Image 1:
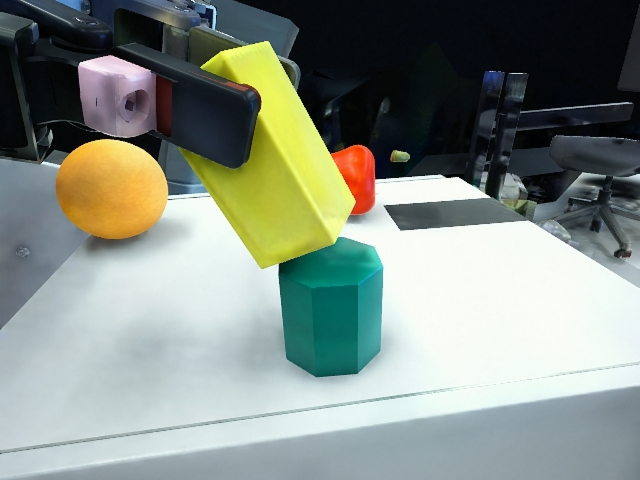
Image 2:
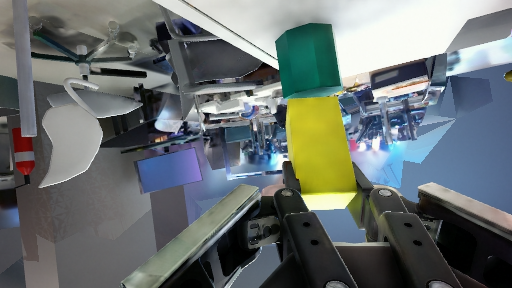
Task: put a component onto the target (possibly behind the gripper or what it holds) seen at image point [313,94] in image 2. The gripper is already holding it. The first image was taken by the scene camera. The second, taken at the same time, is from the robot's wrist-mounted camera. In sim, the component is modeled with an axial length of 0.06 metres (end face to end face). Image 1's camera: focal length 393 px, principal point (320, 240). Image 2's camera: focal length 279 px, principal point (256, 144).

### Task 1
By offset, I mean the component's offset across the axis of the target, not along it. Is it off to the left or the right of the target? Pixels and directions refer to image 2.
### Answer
left
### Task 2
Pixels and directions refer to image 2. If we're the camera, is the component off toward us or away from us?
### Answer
toward us
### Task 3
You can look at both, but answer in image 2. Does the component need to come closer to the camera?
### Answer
No.
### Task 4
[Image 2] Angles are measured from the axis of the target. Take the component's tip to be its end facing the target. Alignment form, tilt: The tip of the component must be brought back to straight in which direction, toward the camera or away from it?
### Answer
The tip must be brought back 27° toward the camera.
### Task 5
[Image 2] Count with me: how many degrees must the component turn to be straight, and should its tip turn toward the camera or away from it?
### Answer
27 degrees, toward the camera.
